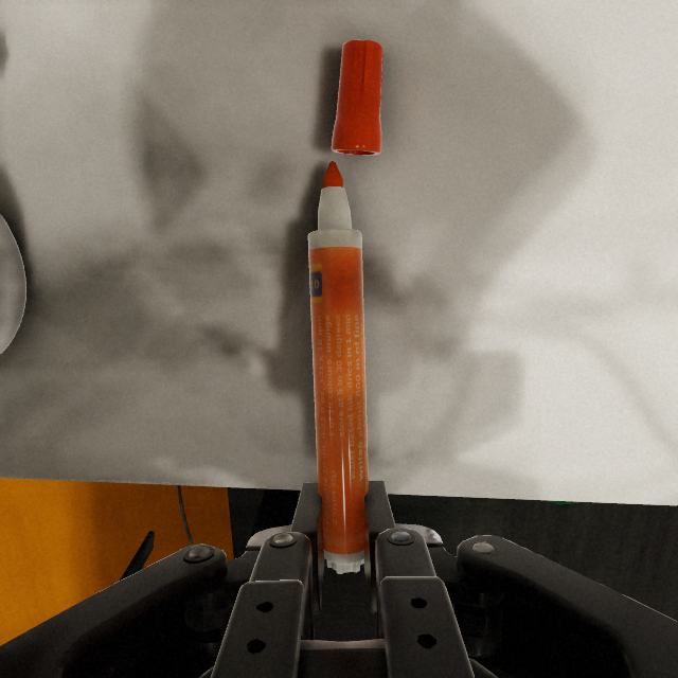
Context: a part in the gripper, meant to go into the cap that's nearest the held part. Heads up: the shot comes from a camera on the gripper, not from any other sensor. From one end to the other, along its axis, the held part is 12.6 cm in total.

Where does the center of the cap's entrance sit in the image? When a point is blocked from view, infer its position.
(356, 152)
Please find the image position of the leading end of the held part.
(332, 160)
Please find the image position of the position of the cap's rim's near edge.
(356, 150)
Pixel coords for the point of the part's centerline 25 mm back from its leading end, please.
(335, 244)
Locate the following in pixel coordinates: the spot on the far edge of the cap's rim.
(355, 154)
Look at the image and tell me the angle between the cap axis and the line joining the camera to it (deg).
84
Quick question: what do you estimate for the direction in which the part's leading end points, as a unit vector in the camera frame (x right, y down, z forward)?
[-0.03, -1.00, -0.05]
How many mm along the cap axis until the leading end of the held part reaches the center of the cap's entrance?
2.5 mm
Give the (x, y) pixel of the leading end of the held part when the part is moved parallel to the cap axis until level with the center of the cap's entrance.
(332, 151)
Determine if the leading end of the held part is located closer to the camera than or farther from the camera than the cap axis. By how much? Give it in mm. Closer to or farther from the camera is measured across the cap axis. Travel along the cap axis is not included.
Can't tell exactly from this view: somewhere between 7.0 mm closer and 5.0 mm farther. I'd look again from closer, or from another side.
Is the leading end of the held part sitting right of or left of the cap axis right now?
Left
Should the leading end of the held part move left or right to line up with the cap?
Right
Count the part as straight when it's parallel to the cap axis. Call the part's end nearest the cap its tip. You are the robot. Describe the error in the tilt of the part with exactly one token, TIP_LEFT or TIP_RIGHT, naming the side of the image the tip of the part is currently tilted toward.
TIP_LEFT
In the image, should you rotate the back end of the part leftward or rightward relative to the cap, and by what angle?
Leftward, 5°
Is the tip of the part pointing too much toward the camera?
No
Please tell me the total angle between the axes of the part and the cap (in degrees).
14
